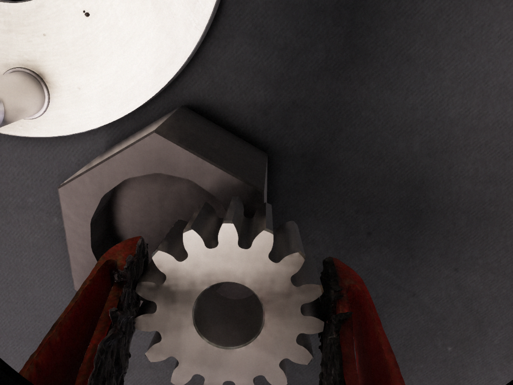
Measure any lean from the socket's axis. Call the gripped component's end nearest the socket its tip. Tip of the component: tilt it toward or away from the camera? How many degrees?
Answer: Toward, 9°

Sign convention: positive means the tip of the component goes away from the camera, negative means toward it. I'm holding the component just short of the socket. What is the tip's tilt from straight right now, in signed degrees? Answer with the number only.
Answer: 9

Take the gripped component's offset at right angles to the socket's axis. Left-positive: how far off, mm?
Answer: -22 mm

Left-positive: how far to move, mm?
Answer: 22 mm
